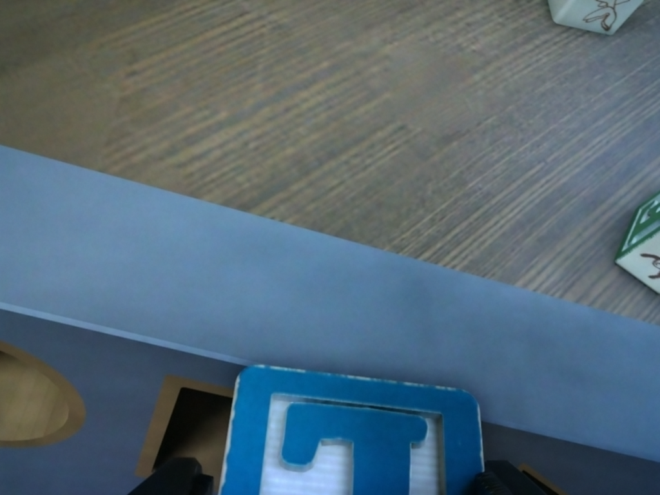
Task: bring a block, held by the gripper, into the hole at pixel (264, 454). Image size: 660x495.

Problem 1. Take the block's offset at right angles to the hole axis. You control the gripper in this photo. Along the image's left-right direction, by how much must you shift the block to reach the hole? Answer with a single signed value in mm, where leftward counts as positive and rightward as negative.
+11.2 mm
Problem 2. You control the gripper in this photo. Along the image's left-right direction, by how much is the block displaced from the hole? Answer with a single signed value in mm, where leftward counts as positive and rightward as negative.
-11.2 mm
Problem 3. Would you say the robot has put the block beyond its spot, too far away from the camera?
No
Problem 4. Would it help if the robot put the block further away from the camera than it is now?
Yes
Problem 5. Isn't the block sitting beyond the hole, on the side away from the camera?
No
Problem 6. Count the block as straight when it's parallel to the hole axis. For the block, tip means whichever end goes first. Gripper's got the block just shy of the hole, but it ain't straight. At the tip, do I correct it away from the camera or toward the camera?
Away
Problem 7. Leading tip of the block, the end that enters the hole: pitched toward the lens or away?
Toward the lens
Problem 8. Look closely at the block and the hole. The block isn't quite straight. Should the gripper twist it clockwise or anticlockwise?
clockwise
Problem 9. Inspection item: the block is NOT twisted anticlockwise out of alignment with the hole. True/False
False
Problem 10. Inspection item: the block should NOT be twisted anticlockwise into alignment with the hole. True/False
True
